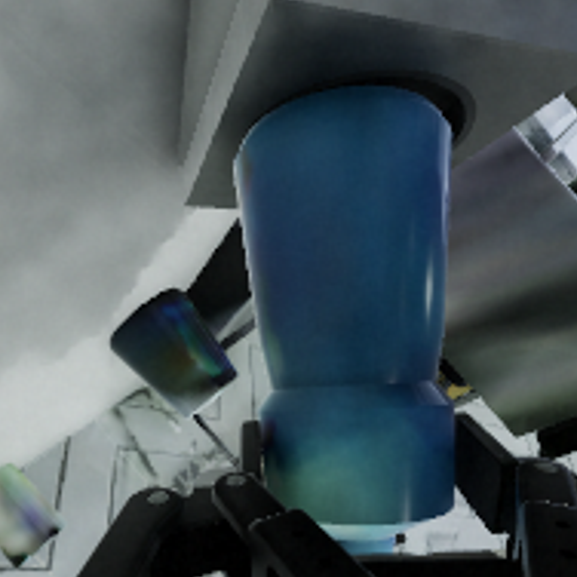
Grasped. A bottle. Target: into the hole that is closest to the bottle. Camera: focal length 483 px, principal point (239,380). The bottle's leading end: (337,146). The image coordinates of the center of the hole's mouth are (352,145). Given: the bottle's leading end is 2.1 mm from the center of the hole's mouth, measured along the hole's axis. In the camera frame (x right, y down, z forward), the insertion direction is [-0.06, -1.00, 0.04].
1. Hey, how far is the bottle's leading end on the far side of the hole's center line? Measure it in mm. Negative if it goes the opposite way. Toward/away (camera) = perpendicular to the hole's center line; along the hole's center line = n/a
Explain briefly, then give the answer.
Leading end at (337,146), hole at (352,145)
Gap along the axis ≈ 2.1 mm
Pushed straight in, it lands at (336,140)
Its miss has a component of 7.6 px toward the camera
Scale that way ≈ 1.44 px/mm
Offset = 7.6 / 1.44 = 5.3 mm
=> -5.3

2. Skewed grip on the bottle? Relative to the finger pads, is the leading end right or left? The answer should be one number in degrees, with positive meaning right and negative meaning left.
0

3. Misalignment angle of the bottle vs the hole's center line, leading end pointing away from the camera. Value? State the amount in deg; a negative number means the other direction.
0

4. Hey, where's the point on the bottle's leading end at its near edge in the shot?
(331,87)

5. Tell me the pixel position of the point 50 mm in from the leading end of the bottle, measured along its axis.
(345,290)

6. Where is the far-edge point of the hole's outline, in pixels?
(353,188)

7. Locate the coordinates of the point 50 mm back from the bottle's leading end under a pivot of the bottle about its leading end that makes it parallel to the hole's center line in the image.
(346,289)
